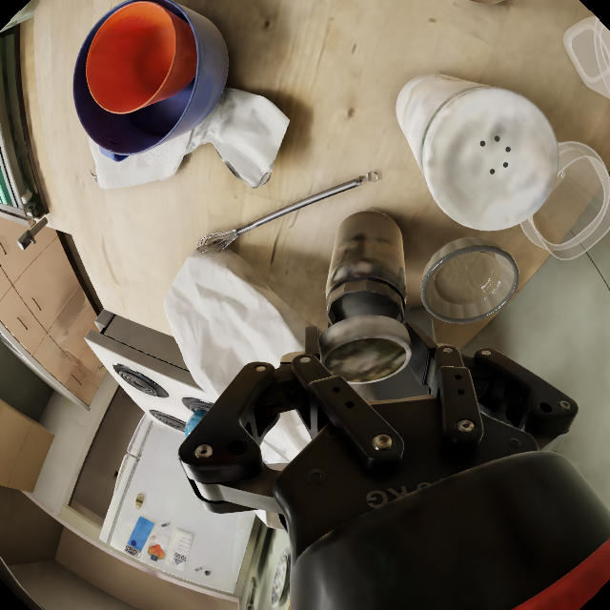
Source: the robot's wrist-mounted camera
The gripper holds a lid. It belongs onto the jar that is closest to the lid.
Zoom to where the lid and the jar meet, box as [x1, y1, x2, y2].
[280, 250, 430, 400]
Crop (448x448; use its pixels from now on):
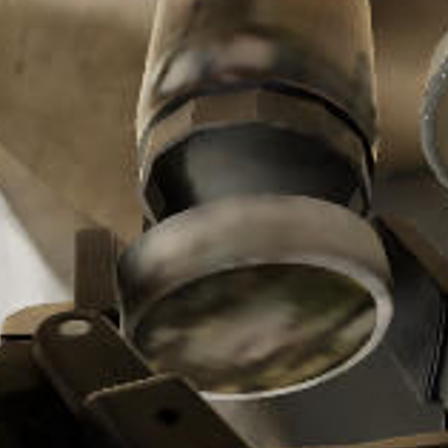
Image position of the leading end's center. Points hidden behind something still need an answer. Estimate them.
(248, 284)
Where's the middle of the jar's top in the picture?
(253, 201)
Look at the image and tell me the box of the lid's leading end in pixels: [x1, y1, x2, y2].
[110, 191, 384, 355]
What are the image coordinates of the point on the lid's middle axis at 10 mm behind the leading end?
(254, 327)
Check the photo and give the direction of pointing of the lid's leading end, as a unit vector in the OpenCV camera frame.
[0.01, -0.73, 0.68]
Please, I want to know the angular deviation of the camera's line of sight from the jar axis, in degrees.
50
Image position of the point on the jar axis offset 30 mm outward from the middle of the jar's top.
(242, 324)
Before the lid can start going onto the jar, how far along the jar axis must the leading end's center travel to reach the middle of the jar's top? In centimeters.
1.9 cm
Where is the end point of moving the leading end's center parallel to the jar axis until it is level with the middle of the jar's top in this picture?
(255, 207)
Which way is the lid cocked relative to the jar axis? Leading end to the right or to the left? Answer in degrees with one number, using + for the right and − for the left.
-11
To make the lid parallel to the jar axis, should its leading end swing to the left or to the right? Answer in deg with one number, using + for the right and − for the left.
11
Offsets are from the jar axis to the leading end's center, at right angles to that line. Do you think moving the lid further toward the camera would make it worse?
No
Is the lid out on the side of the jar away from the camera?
Yes
